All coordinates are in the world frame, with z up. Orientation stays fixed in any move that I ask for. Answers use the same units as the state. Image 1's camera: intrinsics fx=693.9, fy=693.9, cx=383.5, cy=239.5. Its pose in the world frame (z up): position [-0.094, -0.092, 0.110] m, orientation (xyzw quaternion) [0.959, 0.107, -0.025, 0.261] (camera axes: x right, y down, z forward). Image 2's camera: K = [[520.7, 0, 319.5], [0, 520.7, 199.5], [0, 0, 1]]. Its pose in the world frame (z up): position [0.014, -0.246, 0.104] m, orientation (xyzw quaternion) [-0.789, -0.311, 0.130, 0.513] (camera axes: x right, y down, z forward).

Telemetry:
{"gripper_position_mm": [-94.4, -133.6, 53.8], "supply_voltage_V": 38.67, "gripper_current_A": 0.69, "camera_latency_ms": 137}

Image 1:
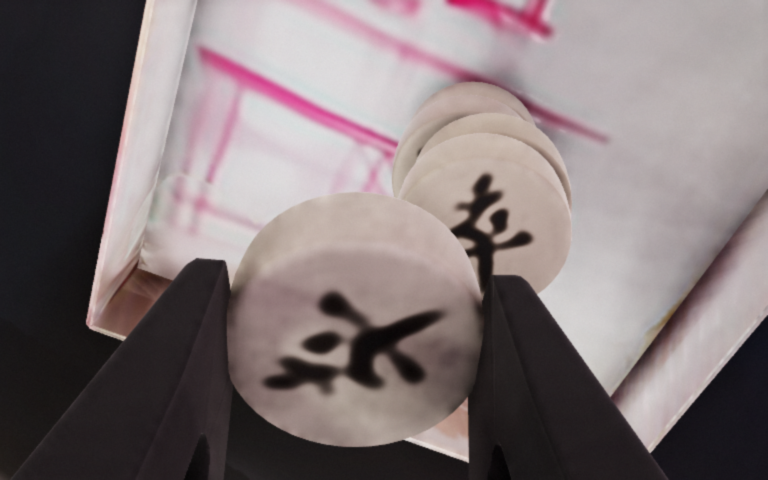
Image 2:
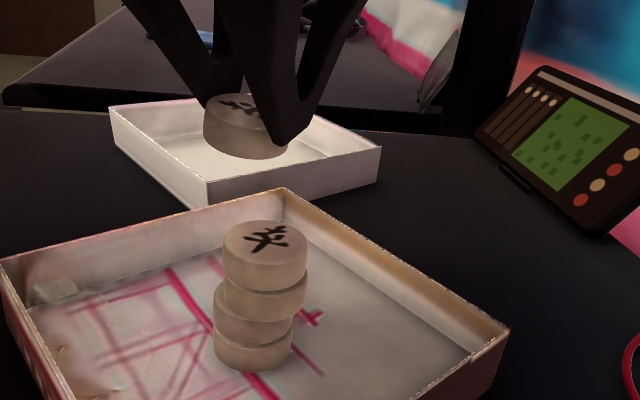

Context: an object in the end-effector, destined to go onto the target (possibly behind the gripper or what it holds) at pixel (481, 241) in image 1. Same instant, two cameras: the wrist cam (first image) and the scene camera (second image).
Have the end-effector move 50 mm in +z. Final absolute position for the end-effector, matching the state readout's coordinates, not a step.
[-94.4, -133.6, 103.8]
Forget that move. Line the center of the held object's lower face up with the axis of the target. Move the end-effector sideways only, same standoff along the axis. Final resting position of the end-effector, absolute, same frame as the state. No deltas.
[-78.5, -138.2, 53.8]
